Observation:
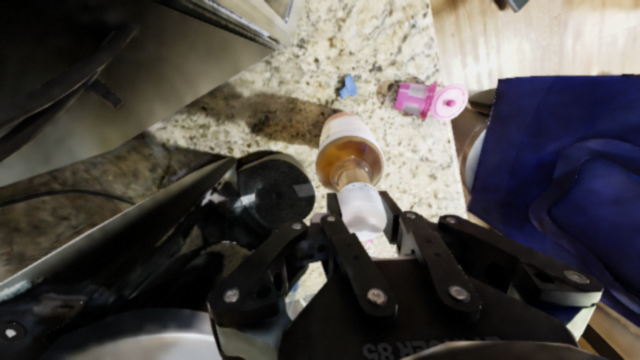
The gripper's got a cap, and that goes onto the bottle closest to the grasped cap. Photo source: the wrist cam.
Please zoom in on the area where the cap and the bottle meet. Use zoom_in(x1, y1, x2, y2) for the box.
zoom_in(310, 140, 410, 240)
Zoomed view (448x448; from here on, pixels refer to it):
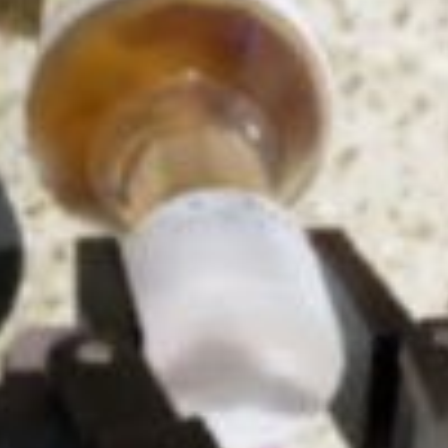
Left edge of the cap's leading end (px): (119,288)
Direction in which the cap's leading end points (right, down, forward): [0.03, -0.49, 0.87]
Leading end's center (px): (215,271)
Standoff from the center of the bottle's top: 7.4 mm
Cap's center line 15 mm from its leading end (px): (226,330)
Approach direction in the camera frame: [0.05, -0.42, 0.91]
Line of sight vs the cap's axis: 35°
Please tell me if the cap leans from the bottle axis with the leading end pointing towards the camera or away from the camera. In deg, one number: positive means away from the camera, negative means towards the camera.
-5
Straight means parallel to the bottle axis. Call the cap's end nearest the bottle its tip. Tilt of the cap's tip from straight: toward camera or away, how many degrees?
Toward, 5°
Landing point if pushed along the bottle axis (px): (210,249)
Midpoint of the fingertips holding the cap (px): (202,285)
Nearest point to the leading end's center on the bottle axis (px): (213,270)
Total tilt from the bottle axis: 5°
